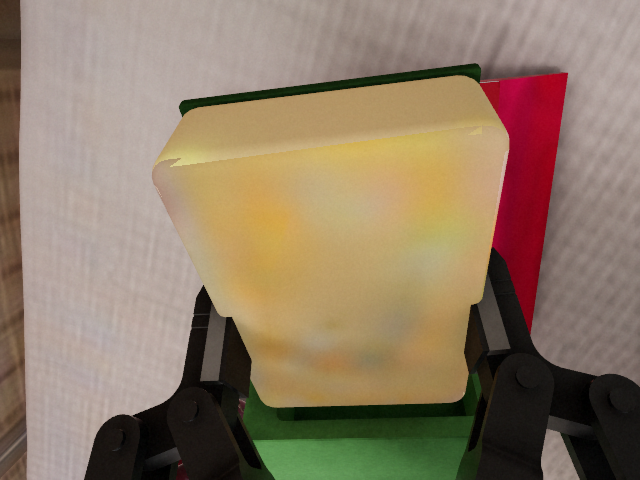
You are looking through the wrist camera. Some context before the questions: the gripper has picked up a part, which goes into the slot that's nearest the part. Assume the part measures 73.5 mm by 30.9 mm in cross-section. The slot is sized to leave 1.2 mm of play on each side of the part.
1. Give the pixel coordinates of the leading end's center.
(359, 369)
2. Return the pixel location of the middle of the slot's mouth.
(372, 377)
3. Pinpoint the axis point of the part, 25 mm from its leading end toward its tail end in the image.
(354, 331)
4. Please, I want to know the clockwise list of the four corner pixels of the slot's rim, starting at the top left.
(284, 346), (462, 337), (481, 415), (275, 421)
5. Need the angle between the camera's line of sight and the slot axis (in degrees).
30°
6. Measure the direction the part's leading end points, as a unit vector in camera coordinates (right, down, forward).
[0.14, 0.73, 0.67]
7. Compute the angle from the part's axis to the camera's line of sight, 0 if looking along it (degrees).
30°
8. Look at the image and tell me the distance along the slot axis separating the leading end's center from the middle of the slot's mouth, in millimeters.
7 mm
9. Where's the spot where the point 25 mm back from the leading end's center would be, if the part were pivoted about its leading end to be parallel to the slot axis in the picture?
(353, 331)
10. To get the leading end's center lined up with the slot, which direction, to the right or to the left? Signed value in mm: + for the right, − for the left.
5
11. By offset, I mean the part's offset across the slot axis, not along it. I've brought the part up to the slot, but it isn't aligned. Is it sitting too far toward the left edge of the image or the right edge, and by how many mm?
The left edge, 5 mm
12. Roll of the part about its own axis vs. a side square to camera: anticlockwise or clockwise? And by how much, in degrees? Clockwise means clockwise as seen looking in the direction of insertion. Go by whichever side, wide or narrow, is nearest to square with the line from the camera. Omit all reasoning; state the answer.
clockwise, 6°
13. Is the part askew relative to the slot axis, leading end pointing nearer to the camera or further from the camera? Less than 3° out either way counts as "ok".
ok
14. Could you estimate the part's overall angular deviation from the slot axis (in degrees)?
1°
